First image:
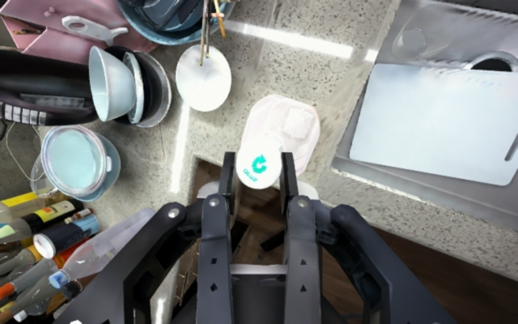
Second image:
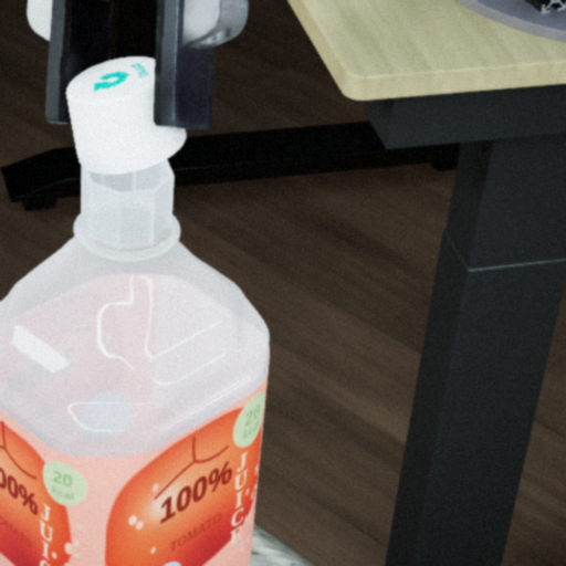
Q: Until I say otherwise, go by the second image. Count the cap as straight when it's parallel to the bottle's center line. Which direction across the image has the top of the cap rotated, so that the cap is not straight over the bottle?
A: Left
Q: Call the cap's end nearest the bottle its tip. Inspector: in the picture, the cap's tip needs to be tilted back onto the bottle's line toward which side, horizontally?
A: Left
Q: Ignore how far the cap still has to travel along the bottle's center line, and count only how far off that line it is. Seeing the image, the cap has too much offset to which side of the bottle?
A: The right
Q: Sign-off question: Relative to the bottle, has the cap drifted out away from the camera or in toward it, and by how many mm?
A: Out away from the camera, 2.2 mm
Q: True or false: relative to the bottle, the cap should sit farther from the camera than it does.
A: False
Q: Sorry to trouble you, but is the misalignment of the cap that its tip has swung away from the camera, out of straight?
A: No
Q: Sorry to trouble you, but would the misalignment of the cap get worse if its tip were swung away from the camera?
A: No
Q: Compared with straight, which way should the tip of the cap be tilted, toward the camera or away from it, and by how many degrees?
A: Away from the camera, 6°
